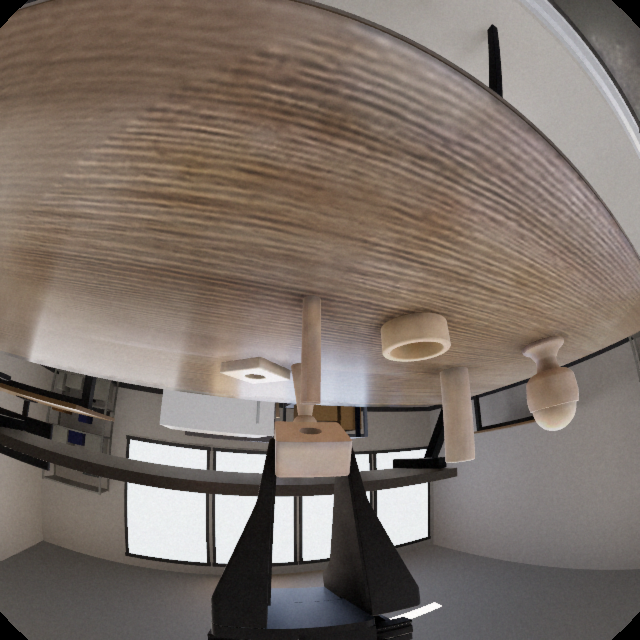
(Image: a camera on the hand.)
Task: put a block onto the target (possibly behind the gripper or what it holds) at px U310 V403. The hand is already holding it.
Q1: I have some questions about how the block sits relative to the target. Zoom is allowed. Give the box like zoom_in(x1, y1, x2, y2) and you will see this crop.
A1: zoom_in(280, 380, 400, 500)
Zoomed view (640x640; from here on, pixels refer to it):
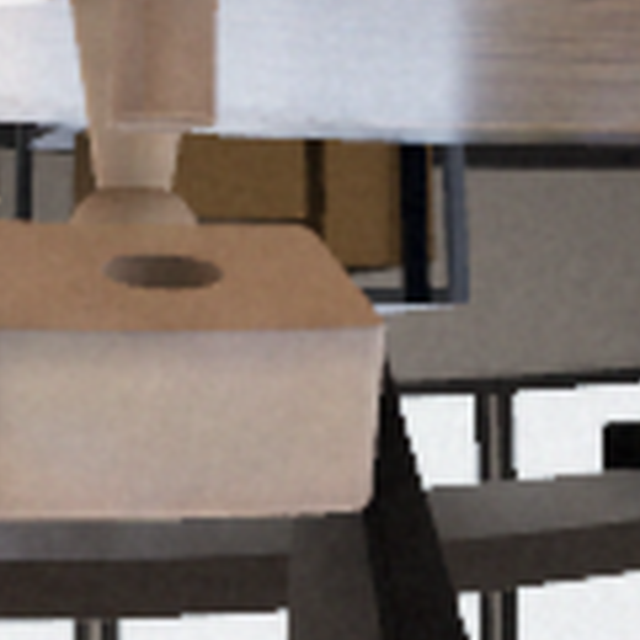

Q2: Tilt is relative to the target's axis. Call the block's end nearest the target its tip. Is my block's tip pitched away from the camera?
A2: No.

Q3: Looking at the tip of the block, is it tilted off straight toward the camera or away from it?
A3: Toward

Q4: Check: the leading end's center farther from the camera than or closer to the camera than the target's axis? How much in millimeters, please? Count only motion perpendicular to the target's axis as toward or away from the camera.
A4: Can't tell exactly from this view: probably between 6.0 mm closer and 7.0 mm farther. A closer look or another angle would help.

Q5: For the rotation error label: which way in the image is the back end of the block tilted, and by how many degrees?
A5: Left, 2°

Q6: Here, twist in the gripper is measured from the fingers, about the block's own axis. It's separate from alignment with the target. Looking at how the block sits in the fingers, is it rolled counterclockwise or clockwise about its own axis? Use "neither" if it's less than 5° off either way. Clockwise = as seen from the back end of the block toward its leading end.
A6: neither
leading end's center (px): [163, 271]
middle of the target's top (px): [162, 126]
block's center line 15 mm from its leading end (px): [155, 440]
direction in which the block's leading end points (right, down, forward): [0.05, -1.00, 0.07]
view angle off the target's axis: 81°
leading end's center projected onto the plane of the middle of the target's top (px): [164, 132]
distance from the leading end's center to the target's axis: 3.2 mm
